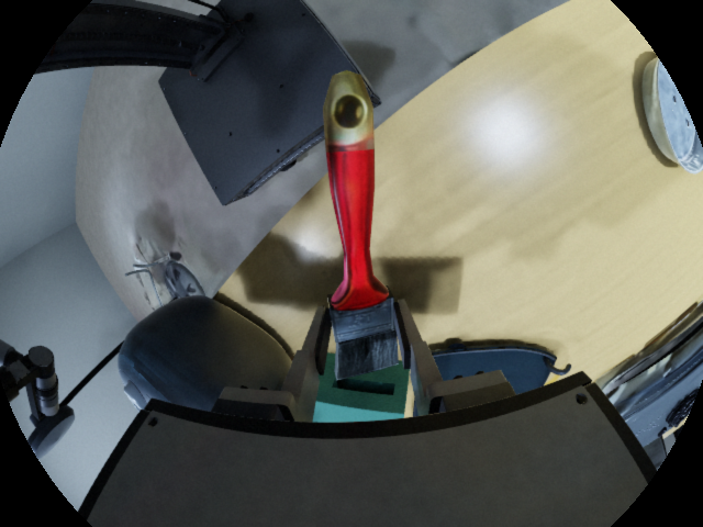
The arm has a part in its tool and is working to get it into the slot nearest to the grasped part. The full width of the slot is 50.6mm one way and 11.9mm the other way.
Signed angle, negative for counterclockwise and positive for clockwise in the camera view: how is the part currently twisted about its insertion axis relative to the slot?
-27°
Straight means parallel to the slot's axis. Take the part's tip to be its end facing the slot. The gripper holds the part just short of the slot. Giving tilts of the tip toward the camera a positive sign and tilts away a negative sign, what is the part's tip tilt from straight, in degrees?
-5°
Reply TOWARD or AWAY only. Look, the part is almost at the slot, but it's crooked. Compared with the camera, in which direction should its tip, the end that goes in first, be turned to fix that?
TOWARD
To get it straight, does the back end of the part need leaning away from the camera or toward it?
Away from the camera
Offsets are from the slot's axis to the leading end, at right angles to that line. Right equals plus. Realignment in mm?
-3.6 mm
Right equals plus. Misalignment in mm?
3.6 mm
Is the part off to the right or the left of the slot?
It's off to the right.
